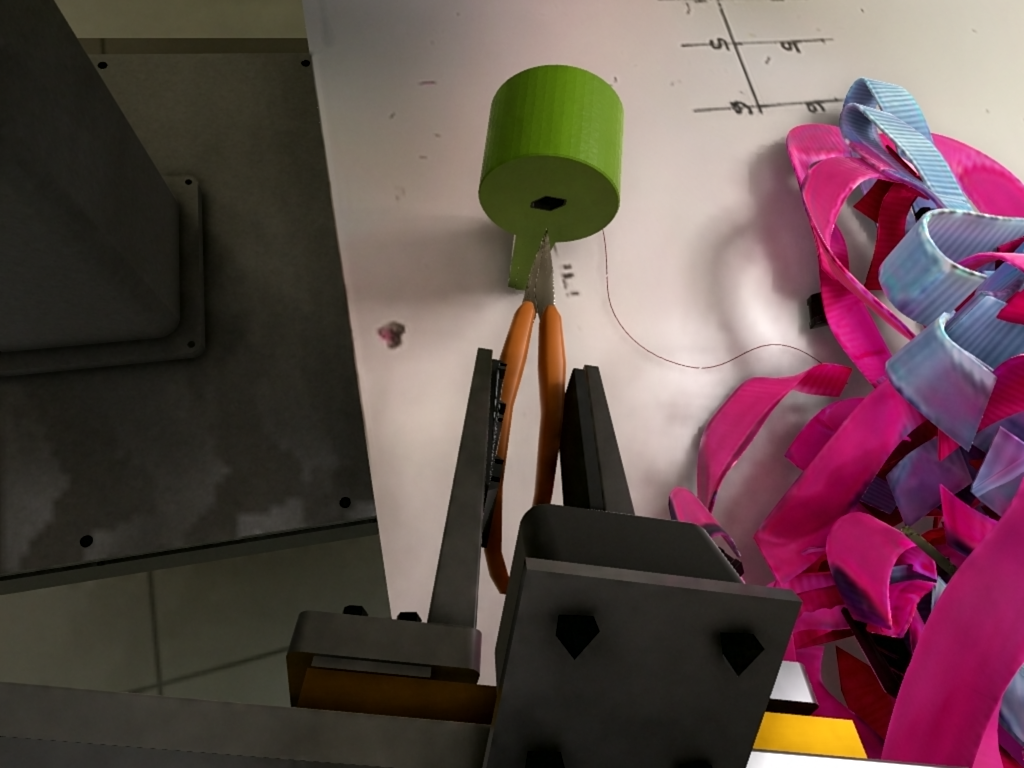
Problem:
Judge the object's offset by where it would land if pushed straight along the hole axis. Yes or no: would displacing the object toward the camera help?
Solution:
No

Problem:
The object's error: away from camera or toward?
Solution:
Toward the camera.

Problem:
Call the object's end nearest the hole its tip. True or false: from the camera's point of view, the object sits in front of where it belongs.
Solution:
True
